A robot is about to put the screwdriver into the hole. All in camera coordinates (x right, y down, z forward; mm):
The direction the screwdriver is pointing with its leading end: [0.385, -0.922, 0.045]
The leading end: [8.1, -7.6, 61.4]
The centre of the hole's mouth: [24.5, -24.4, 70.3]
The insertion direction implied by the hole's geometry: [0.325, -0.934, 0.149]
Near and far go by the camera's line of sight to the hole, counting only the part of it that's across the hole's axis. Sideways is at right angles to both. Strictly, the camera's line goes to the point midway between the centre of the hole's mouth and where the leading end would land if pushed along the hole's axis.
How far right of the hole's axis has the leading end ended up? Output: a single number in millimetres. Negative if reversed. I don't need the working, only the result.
-9
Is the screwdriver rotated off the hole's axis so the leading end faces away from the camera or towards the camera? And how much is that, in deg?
5 deg towards
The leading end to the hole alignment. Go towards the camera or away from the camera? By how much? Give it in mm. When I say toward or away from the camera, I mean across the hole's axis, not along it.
7 mm away
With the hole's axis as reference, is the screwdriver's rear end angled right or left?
left
